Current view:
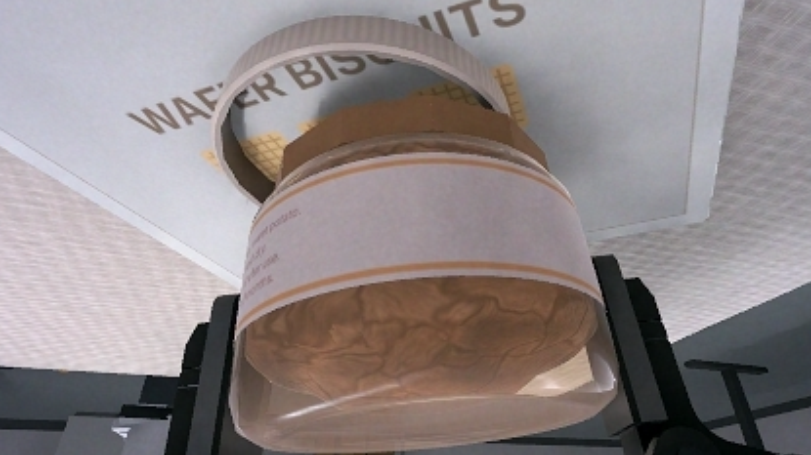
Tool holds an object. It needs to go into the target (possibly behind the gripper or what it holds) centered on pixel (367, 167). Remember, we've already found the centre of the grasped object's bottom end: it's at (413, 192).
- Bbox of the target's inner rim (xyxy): [220, 55, 503, 238]
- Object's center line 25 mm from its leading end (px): (418, 271)
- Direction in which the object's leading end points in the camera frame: [-0.09, -0.85, 0.52]
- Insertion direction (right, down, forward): [-0.03, -0.83, 0.56]
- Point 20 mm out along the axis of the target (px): (363, 227)
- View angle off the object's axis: 56 degrees
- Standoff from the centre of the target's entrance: 5.2 mm
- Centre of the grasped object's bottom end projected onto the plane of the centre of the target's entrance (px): (413, 177)
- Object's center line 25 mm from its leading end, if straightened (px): (412, 270)

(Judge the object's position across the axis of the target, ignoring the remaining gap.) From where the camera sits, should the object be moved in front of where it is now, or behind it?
in front

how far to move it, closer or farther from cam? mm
closer, 3.7 mm

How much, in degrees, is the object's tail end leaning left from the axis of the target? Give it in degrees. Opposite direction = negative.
-4

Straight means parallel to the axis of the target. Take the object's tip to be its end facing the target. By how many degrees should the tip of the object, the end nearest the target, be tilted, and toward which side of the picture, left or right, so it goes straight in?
4° to the right

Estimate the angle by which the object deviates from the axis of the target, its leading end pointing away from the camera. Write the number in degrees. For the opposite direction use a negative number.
-2
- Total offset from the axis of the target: 13.7 mm
